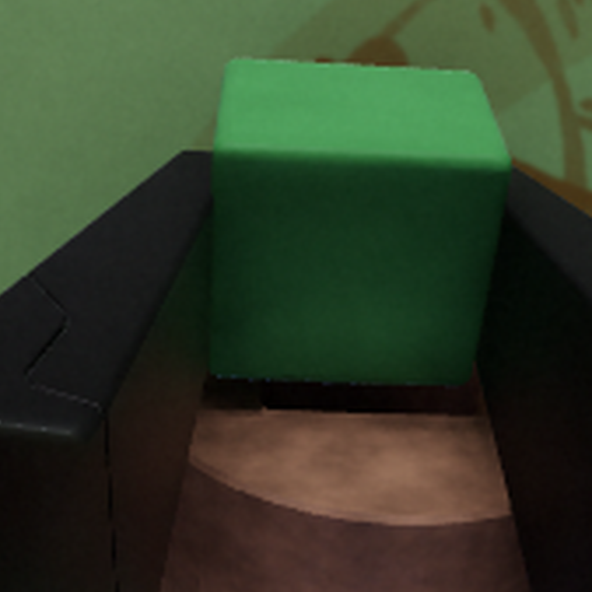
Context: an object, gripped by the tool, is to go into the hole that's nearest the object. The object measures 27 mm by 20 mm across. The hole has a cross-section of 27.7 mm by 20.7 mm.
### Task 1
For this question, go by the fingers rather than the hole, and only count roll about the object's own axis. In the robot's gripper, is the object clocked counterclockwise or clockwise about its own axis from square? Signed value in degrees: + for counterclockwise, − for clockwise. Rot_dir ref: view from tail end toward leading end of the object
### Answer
-1
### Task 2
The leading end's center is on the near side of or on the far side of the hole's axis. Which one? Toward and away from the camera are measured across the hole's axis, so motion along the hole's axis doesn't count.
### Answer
near side
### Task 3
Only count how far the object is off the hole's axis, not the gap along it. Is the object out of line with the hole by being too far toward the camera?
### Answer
Yes
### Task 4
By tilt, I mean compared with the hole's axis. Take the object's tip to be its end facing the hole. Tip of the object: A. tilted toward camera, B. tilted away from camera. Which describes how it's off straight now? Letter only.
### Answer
B
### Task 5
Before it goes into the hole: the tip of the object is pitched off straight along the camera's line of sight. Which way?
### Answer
Away from the lens
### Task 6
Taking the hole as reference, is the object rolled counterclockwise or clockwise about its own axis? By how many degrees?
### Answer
0 deg
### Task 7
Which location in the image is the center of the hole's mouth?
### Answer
(383, 367)
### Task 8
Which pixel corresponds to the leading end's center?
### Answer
(336, 327)
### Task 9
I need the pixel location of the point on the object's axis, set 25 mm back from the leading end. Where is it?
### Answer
(357, 121)
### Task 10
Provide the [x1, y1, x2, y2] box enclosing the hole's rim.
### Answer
[260, 321, 521, 416]
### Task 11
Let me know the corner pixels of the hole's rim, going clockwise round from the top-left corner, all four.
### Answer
(262, 321), (486, 329), (521, 416), (260, 409)
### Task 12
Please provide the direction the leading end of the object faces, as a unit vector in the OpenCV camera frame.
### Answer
[-0.06, 0.91, 0.42]
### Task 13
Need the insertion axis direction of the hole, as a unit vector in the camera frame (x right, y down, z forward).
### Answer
[-0.06, 0.97, 0.24]
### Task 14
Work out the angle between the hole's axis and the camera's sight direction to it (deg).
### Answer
62 deg
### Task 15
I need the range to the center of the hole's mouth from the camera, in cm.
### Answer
12.1 cm
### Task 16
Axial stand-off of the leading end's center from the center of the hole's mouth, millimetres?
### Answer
6.2 mm
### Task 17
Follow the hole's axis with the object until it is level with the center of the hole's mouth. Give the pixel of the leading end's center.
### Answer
(331, 377)
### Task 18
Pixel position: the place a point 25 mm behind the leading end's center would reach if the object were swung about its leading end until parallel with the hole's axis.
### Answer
(355, 104)
